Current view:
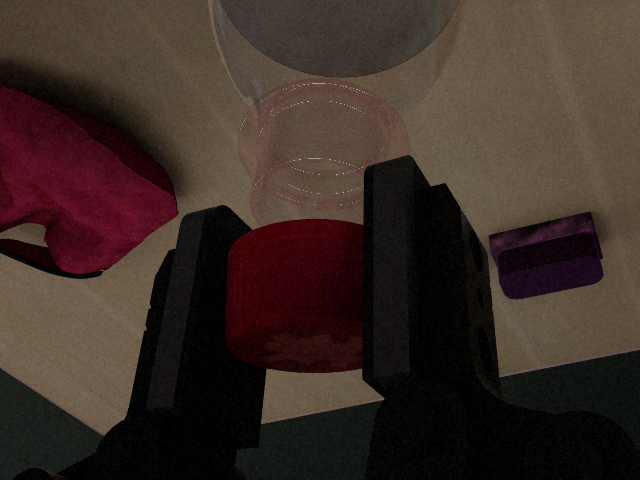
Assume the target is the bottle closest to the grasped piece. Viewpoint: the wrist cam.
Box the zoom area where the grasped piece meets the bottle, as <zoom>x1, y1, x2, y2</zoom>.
<zoom>170, 60, 480, 370</zoom>
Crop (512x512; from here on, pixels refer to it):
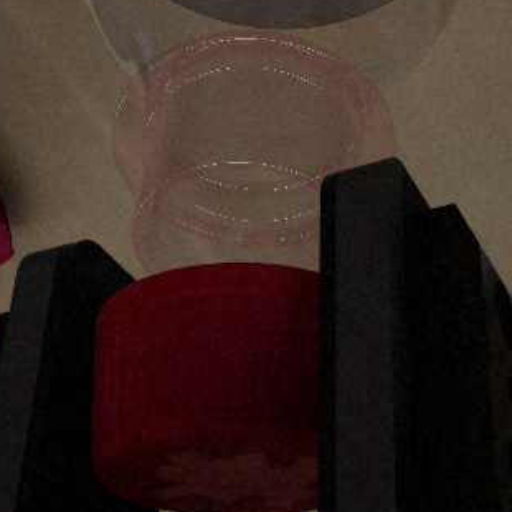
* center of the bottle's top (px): (244, 245)
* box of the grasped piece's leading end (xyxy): [96, 260, 383, 381]
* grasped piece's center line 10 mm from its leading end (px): (240, 419)
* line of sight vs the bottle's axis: 47 degrees
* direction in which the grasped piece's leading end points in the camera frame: [0.00, -0.90, 0.44]
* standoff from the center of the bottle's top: 11.4 mm
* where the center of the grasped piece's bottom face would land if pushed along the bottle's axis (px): (246, 246)
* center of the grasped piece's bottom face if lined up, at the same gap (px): (237, 326)
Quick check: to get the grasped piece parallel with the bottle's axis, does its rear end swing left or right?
left
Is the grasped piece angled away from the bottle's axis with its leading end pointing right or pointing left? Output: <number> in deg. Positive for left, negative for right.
4
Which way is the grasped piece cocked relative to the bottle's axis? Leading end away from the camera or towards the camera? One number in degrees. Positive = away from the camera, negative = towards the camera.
-15
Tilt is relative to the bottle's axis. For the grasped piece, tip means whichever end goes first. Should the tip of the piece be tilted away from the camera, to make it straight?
Yes
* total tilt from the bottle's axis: 15 degrees
